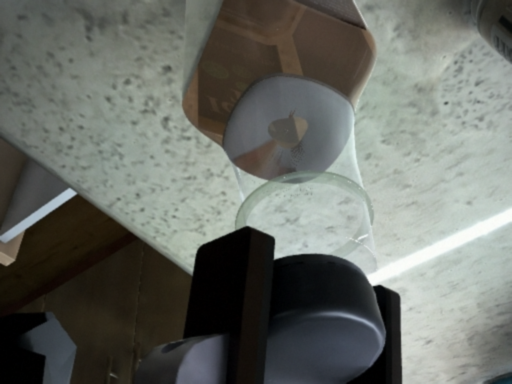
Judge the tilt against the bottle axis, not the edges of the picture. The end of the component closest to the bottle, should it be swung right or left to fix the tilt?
It should be swung right.
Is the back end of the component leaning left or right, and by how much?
Right, 4°
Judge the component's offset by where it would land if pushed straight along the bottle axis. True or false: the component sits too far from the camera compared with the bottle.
True
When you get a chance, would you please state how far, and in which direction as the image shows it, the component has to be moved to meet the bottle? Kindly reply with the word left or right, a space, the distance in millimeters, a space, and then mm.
right 7.3 mm
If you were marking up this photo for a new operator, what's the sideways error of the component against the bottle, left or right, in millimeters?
Left, 7.3 mm
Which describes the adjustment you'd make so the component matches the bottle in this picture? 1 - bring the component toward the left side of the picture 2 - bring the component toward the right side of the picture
2
